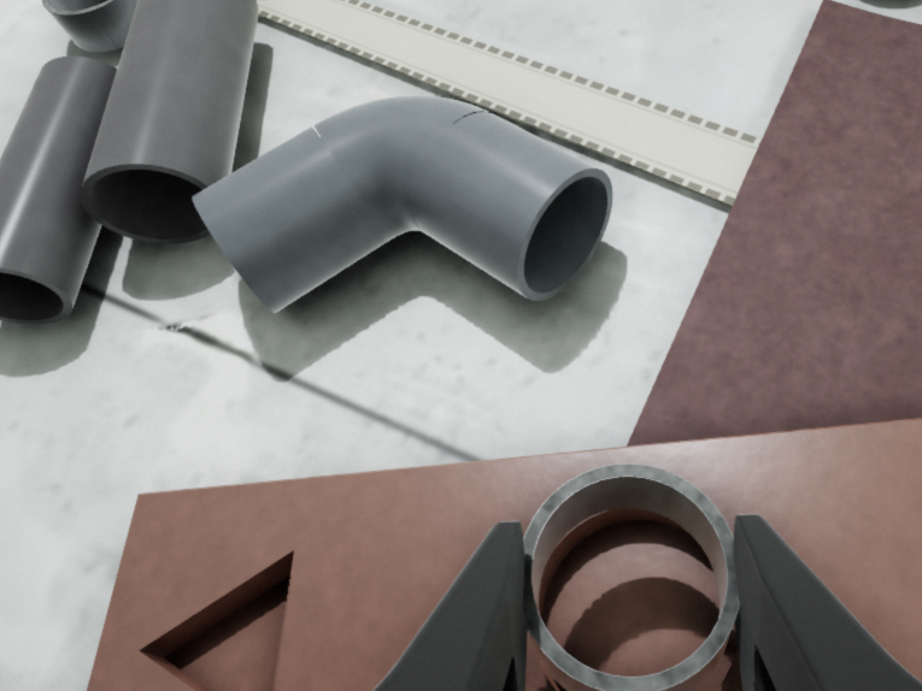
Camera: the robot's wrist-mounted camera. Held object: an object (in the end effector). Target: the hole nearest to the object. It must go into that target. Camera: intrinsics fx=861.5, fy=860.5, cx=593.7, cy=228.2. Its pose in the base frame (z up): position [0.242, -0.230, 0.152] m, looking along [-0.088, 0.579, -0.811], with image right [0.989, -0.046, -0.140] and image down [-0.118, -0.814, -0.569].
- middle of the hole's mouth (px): (634, 611)
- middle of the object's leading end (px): (628, 596)
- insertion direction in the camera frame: [0.14, 0.57, 0.81]
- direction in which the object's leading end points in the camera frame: [0.03, 0.63, 0.77]
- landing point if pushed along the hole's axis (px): (635, 609)

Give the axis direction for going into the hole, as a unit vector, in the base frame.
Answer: [0.00, 0.00, -1.00]

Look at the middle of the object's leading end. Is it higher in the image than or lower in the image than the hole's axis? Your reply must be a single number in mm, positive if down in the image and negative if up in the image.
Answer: 0

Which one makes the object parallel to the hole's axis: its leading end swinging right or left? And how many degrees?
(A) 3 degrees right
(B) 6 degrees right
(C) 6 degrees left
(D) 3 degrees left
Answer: B

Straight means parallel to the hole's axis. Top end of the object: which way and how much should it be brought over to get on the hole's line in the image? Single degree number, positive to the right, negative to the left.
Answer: -6°

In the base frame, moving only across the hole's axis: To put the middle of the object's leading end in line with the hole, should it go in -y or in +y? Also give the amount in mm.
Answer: 0 mm

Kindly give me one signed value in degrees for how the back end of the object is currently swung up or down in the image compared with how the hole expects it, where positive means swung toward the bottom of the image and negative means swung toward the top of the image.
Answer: -4°

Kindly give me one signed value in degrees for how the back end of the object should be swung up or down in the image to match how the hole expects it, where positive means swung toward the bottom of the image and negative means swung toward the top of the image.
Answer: +4°

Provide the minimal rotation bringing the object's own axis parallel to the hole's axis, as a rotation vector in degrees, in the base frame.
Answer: [4, -6, 0]
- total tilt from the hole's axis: 8 degrees
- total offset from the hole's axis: 0 mm
